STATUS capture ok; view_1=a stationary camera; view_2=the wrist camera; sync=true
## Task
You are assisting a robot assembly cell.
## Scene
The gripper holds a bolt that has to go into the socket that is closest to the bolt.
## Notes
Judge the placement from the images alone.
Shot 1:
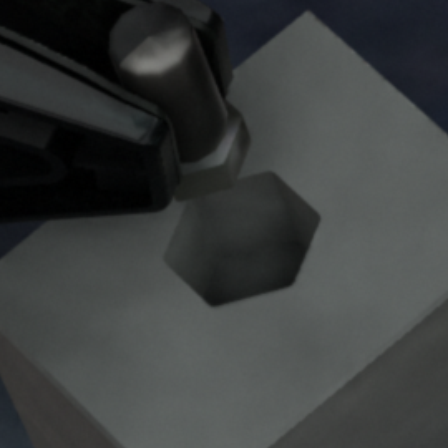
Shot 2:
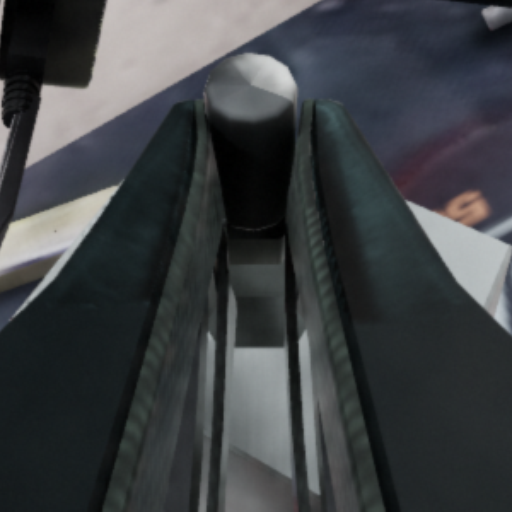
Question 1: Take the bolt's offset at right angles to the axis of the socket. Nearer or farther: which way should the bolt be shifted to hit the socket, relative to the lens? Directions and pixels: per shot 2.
Farther
